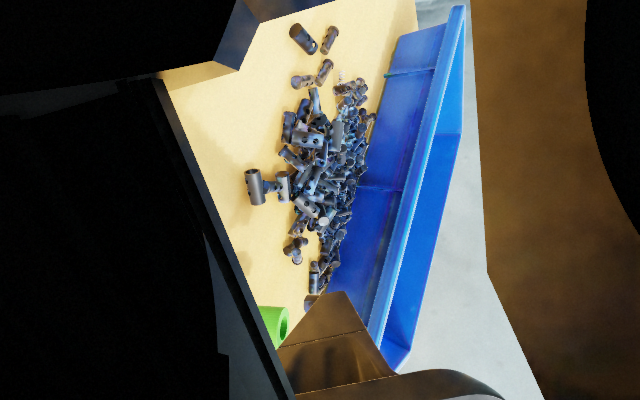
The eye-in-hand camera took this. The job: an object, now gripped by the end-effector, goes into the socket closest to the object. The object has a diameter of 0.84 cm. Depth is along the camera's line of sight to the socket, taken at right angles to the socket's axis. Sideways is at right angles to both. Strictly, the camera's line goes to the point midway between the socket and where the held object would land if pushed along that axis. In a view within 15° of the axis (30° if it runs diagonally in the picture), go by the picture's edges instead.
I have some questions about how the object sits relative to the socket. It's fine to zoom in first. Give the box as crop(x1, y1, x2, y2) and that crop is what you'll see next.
crop(220, 230, 370, 380)
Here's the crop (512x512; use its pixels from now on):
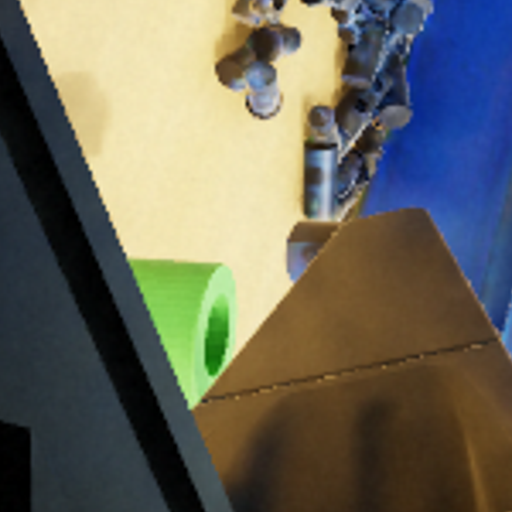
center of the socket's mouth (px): (217, 334)
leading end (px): (298, 252)
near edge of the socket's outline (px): (205, 335)
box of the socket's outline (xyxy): [204, 293, 229, 377]
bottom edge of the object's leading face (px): (295, 287)
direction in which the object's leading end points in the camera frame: [-0.90, 0.10, 0.42]
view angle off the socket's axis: 72°
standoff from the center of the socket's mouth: 14.2 mm
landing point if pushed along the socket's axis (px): (198, 246)
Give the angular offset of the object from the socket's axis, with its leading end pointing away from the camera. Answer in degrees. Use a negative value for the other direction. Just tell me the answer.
14
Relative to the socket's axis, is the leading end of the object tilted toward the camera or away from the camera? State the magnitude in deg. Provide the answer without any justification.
away, 14°
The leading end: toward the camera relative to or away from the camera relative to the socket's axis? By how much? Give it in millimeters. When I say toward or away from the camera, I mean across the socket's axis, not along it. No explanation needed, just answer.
toward, 12.9 mm
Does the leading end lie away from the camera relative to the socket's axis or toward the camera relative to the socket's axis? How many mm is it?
toward, 12.9 mm
